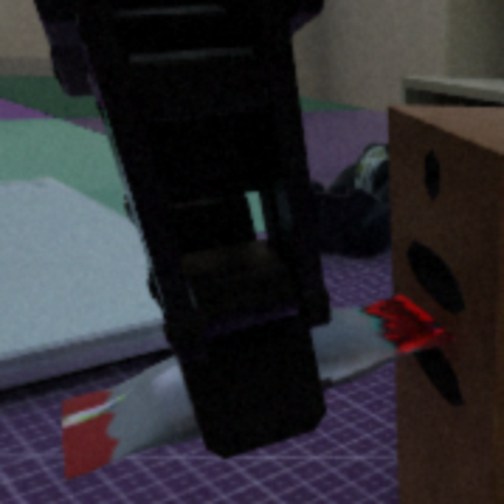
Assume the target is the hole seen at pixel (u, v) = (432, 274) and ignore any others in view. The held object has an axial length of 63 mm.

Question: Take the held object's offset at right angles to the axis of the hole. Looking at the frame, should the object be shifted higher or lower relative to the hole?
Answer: Higher
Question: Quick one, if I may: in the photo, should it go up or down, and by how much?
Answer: Up, 7.8 mm
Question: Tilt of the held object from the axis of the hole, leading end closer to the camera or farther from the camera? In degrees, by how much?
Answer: 0°
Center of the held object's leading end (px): (426, 315)
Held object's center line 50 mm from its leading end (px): (151, 409)
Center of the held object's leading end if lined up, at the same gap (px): (425, 275)
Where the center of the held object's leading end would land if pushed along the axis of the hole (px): (433, 314)
